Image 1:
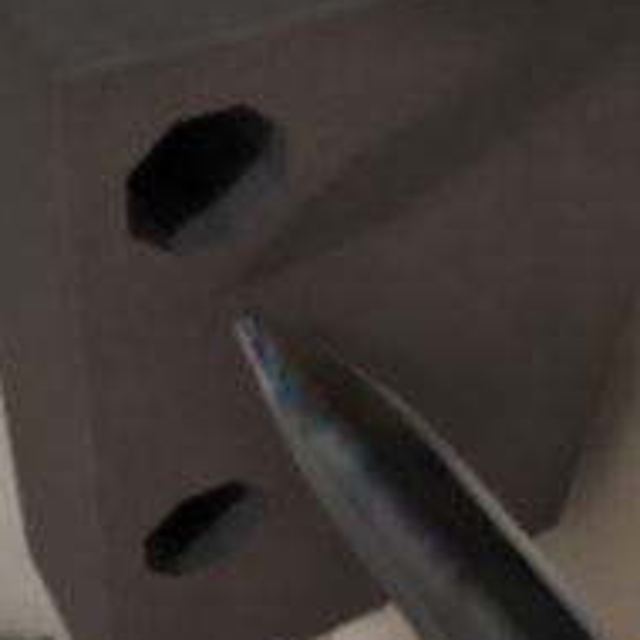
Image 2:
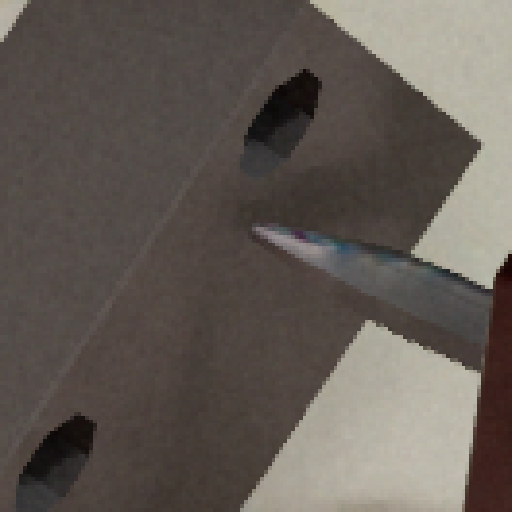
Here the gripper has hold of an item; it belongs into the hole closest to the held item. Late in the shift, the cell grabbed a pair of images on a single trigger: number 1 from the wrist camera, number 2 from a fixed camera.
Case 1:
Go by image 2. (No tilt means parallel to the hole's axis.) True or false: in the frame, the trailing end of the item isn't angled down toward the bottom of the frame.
True

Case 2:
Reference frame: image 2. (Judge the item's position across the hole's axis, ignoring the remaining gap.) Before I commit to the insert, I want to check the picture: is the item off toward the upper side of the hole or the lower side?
It's off toward the lower side in the picture.
